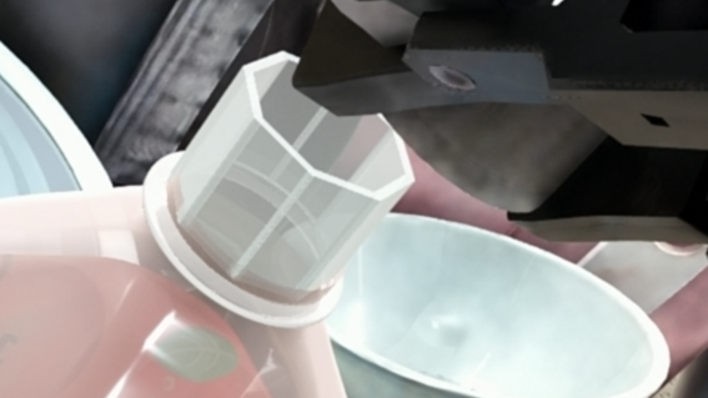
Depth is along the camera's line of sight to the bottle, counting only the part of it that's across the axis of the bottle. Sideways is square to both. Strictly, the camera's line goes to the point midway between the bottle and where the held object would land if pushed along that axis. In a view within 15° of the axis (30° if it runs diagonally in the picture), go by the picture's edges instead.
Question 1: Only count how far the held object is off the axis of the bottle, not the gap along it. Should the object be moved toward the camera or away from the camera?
toward the camera
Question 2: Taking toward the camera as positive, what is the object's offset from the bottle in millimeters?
-8.1 mm
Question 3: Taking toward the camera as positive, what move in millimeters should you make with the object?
8.1 mm
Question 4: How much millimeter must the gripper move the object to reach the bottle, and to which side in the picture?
12.2 mm to the left
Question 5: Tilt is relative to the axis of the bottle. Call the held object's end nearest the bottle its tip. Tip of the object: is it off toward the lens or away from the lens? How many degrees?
Toward the lens, 3°
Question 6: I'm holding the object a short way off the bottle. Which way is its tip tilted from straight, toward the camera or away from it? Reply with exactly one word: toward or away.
toward
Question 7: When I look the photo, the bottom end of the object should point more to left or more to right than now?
right
